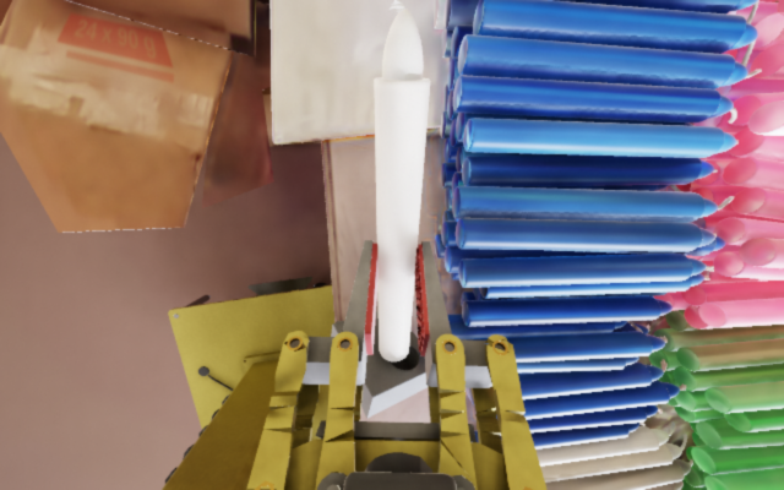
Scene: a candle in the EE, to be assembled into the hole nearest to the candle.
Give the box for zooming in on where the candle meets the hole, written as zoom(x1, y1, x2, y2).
zoom(340, 230, 480, 370)
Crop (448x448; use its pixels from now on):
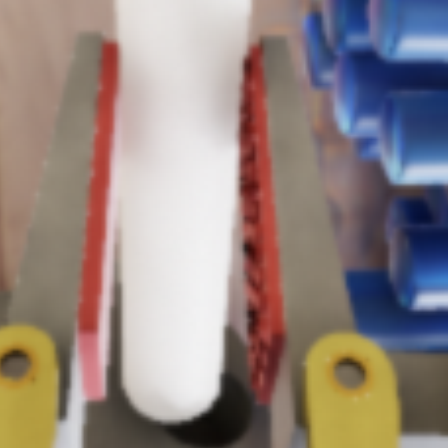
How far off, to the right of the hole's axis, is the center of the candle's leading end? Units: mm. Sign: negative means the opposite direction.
-8.2
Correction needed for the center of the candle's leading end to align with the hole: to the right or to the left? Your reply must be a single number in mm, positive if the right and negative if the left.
8.2
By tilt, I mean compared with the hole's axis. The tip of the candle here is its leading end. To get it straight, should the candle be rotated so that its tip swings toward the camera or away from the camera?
Toward the camera
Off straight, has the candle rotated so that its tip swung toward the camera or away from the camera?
Away from the camera
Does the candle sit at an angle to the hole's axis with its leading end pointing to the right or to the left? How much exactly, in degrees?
9 degrees right
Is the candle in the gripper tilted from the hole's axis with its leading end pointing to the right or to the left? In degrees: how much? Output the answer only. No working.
9 degrees right
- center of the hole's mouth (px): x=200, y=401
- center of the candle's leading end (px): x=171, y=380
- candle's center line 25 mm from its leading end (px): x=173, y=311
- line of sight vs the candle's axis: 36 degrees
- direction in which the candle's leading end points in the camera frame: [-0.02, 0.83, 0.56]
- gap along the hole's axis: 5.5 mm
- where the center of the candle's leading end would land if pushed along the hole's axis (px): x=167, y=395
